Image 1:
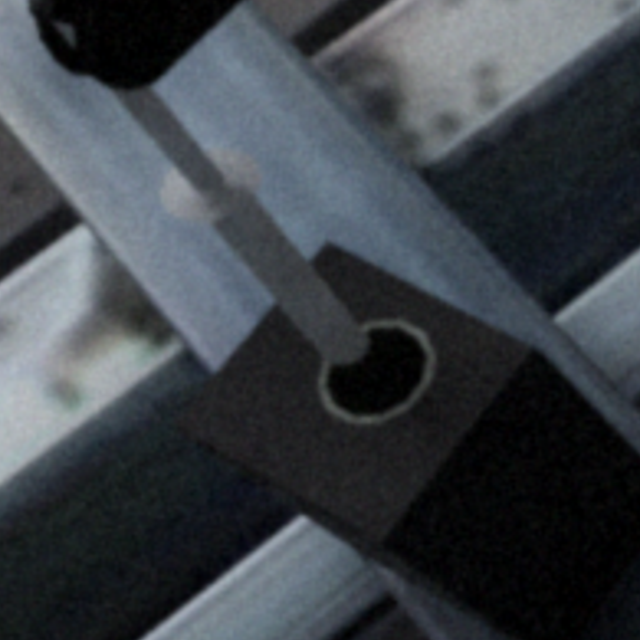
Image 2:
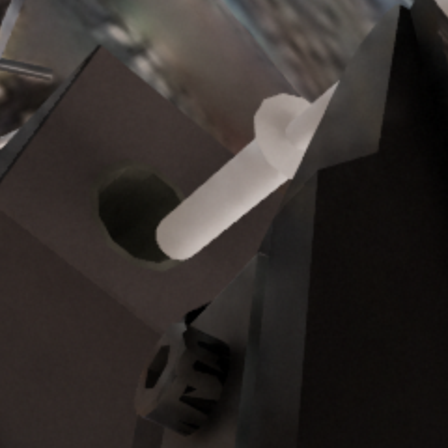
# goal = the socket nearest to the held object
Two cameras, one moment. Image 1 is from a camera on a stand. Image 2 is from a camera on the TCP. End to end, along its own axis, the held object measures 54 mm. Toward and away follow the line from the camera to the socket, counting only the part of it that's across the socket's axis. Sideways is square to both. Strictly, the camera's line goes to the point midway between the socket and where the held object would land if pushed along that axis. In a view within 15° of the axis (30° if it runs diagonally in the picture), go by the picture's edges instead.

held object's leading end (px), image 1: (346, 347)
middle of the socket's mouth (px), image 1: (376, 371)
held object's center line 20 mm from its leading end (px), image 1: (237, 216)
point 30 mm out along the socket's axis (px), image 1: (165, 191)
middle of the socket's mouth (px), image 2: (144, 214)
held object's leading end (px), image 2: (176, 238)
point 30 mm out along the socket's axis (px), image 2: (317, 62)
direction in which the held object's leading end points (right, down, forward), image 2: [-0.51, 0.48, 0.71]
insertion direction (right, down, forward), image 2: [-0.59, 0.53, 0.61]
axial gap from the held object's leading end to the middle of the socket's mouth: 0.9 mm
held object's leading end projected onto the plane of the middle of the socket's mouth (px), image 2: (172, 242)
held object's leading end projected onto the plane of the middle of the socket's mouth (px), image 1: (351, 351)
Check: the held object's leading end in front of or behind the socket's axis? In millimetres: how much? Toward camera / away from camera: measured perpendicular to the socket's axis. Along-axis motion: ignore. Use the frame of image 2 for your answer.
0.5 mm behind
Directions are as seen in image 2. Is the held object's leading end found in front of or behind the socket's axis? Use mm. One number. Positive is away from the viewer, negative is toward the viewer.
0.5
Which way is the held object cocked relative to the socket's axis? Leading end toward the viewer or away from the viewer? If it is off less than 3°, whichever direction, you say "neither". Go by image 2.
away
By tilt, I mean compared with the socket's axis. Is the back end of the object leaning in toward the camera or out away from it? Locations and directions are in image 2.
toward
